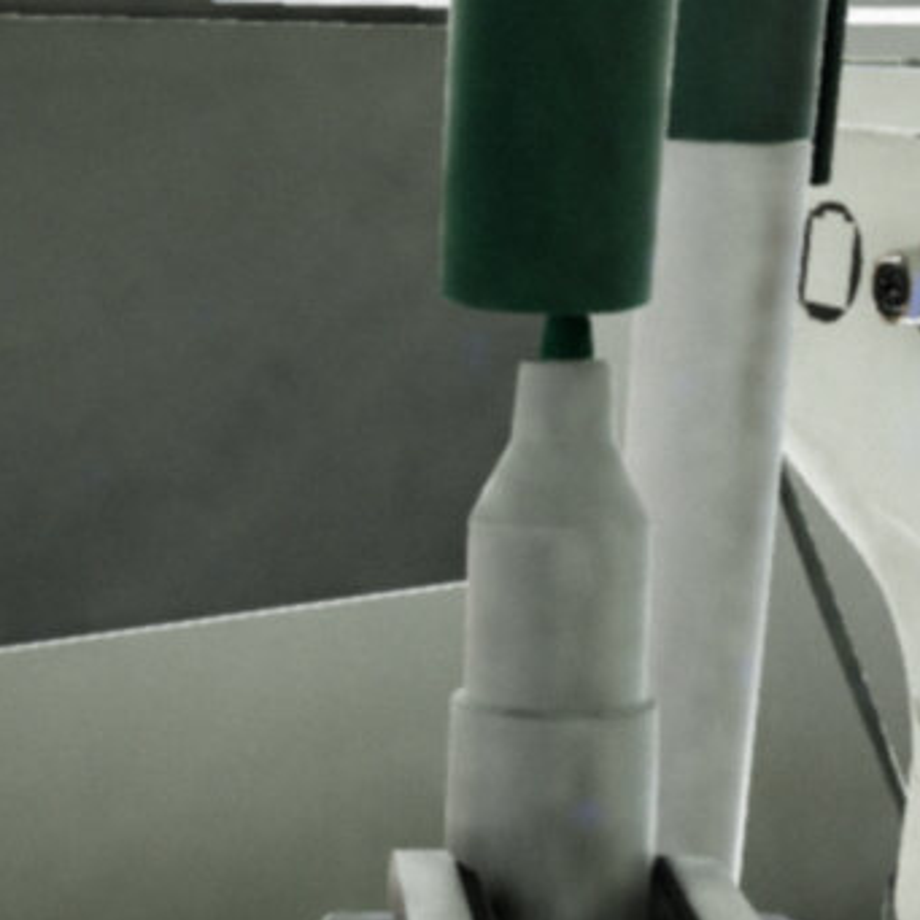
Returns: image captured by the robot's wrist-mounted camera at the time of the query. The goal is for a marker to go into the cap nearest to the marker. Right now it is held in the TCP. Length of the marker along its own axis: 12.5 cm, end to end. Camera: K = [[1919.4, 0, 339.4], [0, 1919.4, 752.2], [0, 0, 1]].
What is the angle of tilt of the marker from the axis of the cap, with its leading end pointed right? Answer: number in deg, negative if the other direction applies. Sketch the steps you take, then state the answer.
Leading end at (568, 305)
30 mm back along its center line: (556, 696)
If it were straight, that would be at (550, 682)
The difference has a component of 6.3 px right
At about 12.58 px/mm, that's 6.3 / 12.58 = 0.5 mm
Its back end leans asin(0.5 / 30) = 1° that way, so its leading end points left
Answer: -1
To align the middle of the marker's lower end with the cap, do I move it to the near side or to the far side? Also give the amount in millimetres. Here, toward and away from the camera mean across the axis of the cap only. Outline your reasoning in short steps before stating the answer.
Leading end at (568, 305), cap at (544, 299)
Gap along the axis ≈ 0.5 mm
Pushed straight in, it lands at (568, 299)
Its miss has a component of 0.5 px to the far side
Scale that way ≈ 1.74 px/mm
Offset = 0.5 / 1.74 = 0.3 mm
Answer: near side, 0.3 mm
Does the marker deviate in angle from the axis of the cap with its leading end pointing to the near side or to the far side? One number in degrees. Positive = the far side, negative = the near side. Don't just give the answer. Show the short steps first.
Leading end at (568, 305)
30 mm back along its center line: (556, 696)
If it were straight, that would be at (550, 682)
The difference has a component of 16.6 px to the near side
At about 4.0 px/mm, that's 16.6 / 4.0 = 4.2 mm
Its back end leans asin(4.2 / 30) = 8° that way, so its leading end points to the far side
Answer: 8
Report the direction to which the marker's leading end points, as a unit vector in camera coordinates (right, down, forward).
[0.00, -0.98, -0.22]
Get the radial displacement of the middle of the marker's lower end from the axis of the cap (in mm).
1.8 mm
